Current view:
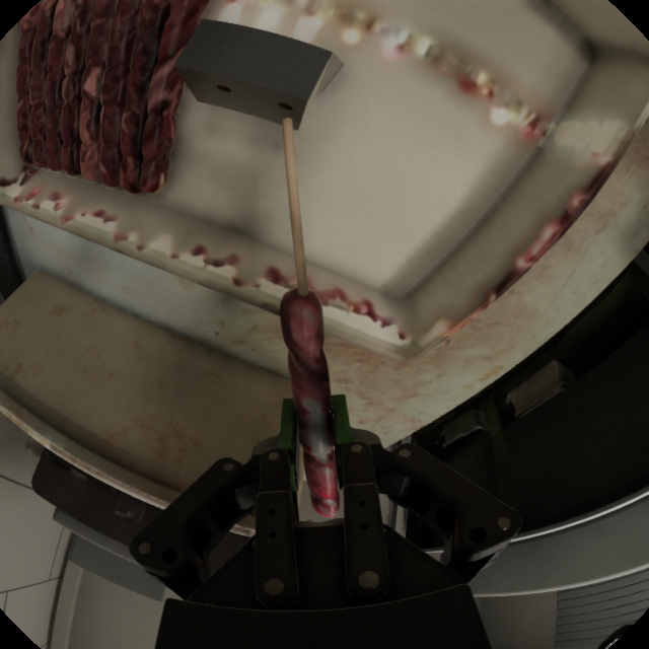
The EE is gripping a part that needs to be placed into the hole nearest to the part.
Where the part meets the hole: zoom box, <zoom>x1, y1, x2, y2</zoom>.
<zoom>210, 80, 320, 190</zoom>
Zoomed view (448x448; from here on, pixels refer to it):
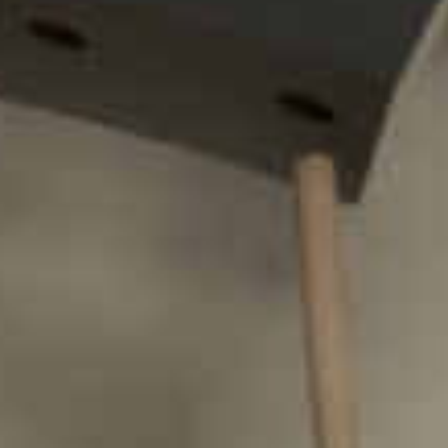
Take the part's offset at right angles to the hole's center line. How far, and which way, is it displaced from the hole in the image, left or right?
2.6 mm right
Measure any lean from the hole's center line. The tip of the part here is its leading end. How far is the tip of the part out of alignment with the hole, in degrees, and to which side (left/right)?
26 degrees, left
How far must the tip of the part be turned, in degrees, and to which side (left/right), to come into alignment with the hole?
26 degrees, right
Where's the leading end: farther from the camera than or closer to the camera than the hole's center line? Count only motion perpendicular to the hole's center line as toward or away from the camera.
farther
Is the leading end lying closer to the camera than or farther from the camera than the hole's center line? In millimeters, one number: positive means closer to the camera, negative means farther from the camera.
-6.8
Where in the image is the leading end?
(311, 159)
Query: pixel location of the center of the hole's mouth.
(306, 107)
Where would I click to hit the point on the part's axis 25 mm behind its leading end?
(332, 398)
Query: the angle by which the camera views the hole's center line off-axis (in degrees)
69°
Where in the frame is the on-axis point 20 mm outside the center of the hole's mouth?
(223, 294)
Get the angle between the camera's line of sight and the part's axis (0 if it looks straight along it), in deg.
69°
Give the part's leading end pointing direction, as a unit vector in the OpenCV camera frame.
[-0.08, -0.94, -0.33]
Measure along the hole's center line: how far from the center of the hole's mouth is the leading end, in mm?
2.5 mm
